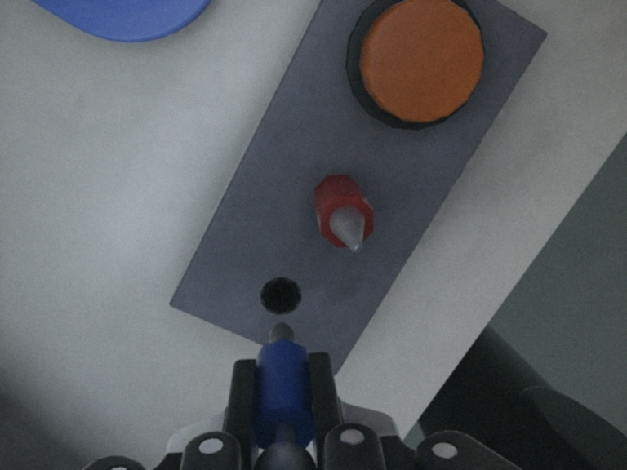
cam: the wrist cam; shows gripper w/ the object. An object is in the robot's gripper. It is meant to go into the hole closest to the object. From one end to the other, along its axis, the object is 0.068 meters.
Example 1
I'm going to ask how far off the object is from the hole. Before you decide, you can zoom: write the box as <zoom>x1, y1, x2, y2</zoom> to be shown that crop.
<zoom>190, 240, 340, 390</zoom>
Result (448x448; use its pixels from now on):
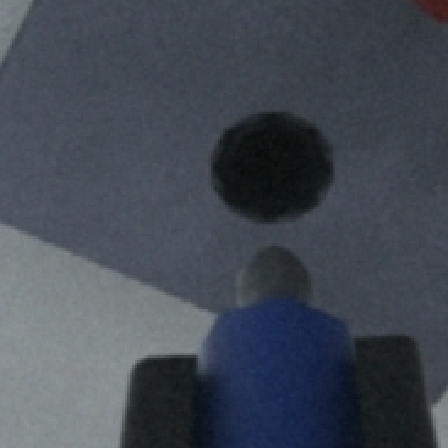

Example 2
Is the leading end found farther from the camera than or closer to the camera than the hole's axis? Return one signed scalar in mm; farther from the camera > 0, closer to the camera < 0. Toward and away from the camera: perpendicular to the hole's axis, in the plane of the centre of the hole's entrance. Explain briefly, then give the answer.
Leading end at [274, 263], hole at [272, 168]
Gap along the axis ≈ 23.7 mm
Pushed straight in, it lands at [272, 169]
Its miss has a component of 0.7 px farther from the camera
Scale that way ≈ 7.38 px/mm
Offset = 0.7 / 7.38 = 0.1 mm
So: 0.1

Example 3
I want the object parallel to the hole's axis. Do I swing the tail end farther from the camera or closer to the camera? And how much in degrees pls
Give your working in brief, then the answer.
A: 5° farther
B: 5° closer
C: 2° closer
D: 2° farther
If it were straight, the object would be seen about 29° from end-on
It's seen about 34° from end-on
Its tail end leans 34 - 29 = 5° farther from the camera, so its leading end points closer to the camera
So: B

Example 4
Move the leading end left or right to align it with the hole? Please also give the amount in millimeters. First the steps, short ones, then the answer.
Leading end at [274, 263], hole at [272, 168]
Gap along the axis ≈ 23.7 mm
Pushed straight in, it lands at [272, 169]
Its miss has a component of 0.4 px left
Scale that way ≈ 8.2 px/mm
Offset = 0.4 / 8.2 = 0.0 mm
So: 0.0 mm
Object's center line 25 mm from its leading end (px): [277, 411]
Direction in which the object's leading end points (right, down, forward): [-0.06, -0.42, 0.90]
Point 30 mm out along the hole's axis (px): [275, 291]
